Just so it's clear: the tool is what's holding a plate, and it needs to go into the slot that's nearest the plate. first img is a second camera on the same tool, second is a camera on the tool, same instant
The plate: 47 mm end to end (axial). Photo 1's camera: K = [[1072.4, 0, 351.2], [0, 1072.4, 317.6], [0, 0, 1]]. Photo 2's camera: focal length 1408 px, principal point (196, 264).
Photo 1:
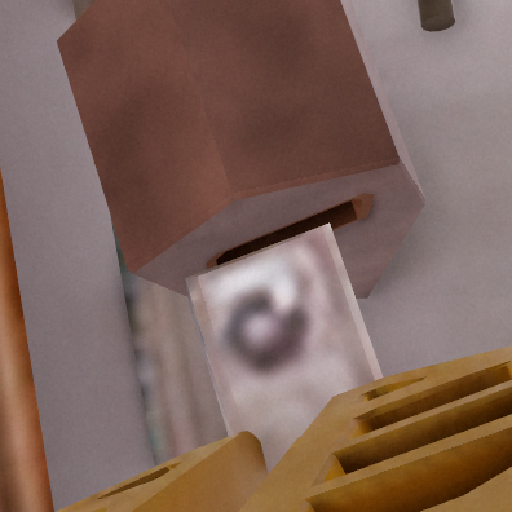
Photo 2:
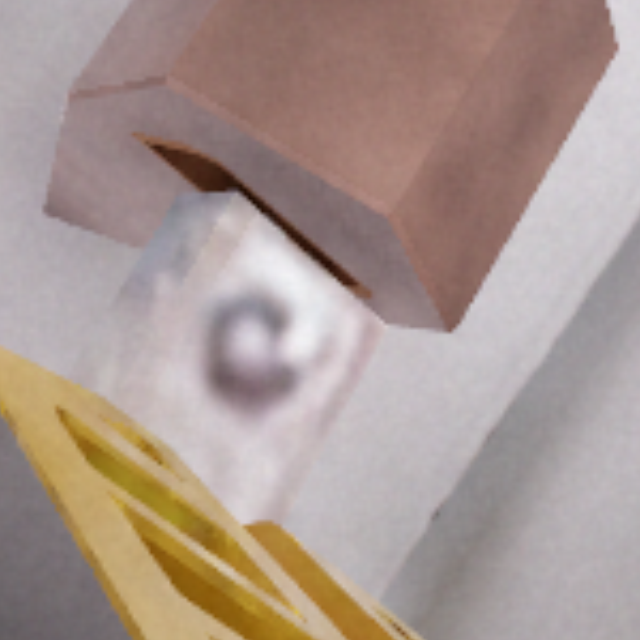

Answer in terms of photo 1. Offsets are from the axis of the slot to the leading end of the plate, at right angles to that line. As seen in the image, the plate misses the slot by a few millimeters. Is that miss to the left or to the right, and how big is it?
To the left, 3.7 mm
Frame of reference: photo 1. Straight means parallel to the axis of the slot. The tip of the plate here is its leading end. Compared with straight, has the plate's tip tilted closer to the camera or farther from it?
Farther from the camera.
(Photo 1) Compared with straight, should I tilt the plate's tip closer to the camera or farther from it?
Closer to the camera.
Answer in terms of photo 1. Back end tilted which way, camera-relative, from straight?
Toward the camera.
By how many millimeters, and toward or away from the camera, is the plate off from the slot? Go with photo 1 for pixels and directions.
10.7 mm toward the camera.
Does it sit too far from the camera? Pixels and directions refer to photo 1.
No.
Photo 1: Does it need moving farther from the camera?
Yes.
